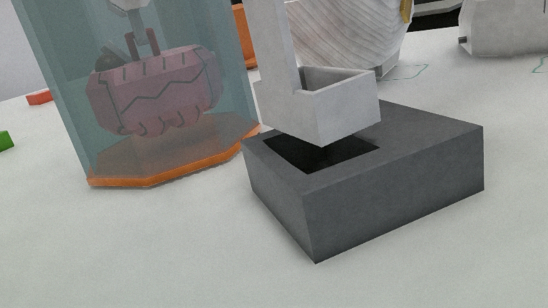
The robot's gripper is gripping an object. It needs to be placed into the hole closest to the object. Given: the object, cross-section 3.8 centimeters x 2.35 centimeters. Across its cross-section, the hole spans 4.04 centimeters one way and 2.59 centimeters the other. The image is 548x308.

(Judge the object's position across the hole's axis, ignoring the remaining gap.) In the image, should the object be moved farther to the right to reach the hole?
No

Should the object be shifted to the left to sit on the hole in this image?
Yes

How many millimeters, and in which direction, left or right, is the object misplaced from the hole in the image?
2 mm, right

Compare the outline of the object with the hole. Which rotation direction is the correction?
Clockwise

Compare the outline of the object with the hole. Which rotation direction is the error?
Counterclockwise
